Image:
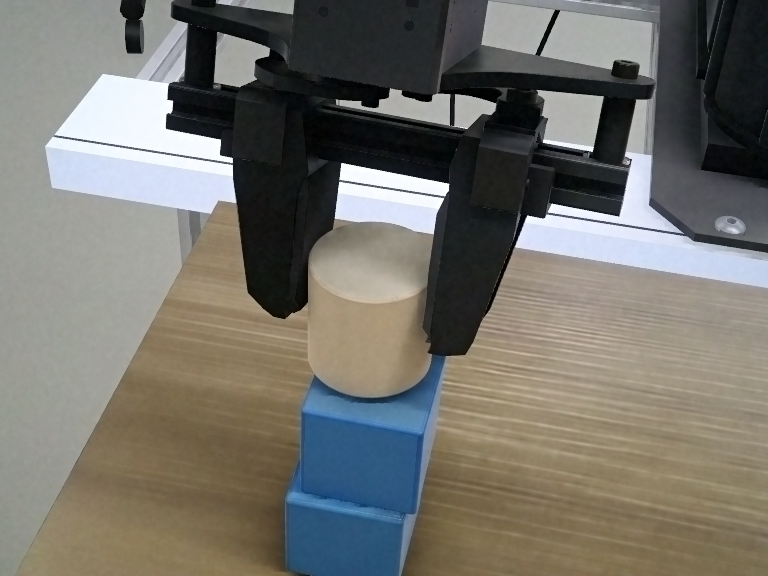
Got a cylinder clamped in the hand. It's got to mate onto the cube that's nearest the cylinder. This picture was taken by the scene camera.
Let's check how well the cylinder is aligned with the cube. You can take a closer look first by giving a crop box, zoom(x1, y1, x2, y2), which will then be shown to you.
zoom(230, 190, 520, 480)
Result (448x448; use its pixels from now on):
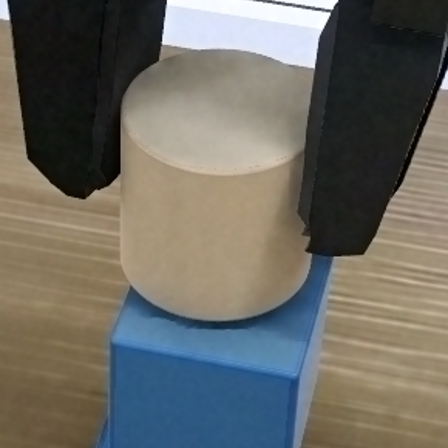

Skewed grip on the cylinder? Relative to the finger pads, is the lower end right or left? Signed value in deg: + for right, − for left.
0

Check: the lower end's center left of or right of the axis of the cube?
Left

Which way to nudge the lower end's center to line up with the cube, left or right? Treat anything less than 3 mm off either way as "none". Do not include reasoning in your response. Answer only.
none

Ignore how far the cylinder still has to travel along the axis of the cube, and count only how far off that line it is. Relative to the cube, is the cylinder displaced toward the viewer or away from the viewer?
Away from the viewer

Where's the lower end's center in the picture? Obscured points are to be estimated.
(215, 255)

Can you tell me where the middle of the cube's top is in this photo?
(224, 293)

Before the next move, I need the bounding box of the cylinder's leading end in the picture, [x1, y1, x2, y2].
[120, 193, 310, 323]

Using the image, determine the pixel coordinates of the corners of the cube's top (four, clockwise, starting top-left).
(155, 216), (335, 249), (300, 379), (106, 341)

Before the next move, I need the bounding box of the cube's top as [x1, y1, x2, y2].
[106, 216, 335, 379]

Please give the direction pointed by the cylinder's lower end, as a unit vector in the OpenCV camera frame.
[-0.03, 0.77, 0.64]

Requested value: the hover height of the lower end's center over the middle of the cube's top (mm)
1 mm

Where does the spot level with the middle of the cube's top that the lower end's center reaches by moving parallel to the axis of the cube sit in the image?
(215, 261)
